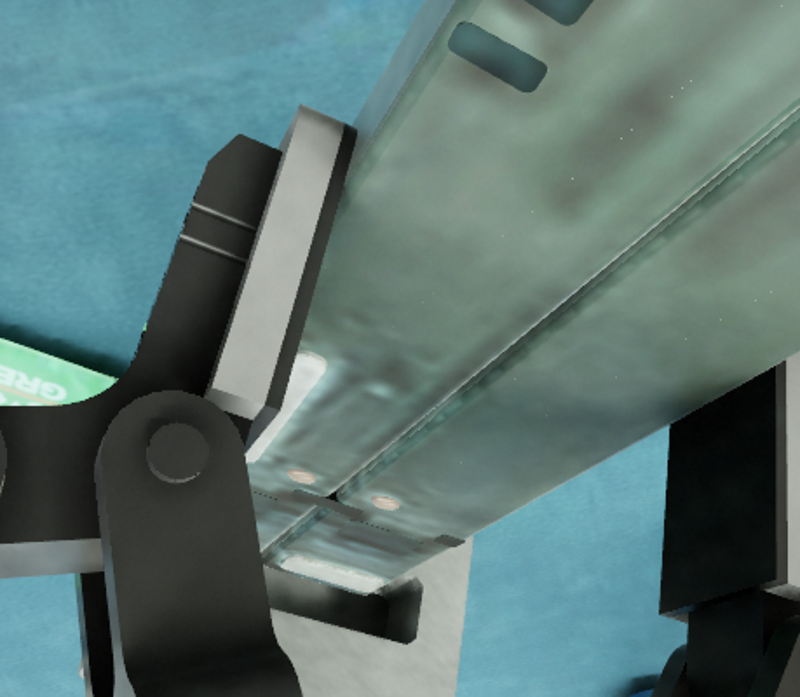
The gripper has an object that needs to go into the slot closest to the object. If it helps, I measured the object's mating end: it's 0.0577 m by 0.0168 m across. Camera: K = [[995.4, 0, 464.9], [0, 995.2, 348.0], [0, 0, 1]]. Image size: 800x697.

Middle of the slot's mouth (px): (313, 582)
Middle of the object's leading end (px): (260, 535)
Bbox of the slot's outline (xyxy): [187, 514, 424, 647]
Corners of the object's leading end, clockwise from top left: (152, 469), (376, 539), (364, 597), (131, 530)
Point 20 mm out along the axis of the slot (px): (345, 560)
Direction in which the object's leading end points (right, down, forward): [-0.44, 0.39, 0.81]
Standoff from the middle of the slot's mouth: 7 mm
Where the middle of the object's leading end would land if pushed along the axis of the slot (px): (251, 544)
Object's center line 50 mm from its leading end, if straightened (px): (342, 462)

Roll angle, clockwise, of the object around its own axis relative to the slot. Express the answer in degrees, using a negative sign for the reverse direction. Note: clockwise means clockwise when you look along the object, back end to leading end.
1

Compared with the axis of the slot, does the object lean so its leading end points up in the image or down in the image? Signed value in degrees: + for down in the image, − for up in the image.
-3

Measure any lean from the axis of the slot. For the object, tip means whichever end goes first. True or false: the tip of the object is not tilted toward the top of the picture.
False

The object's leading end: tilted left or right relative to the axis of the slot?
Right

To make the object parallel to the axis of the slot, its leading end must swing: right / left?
Left

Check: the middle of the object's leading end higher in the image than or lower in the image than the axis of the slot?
Higher
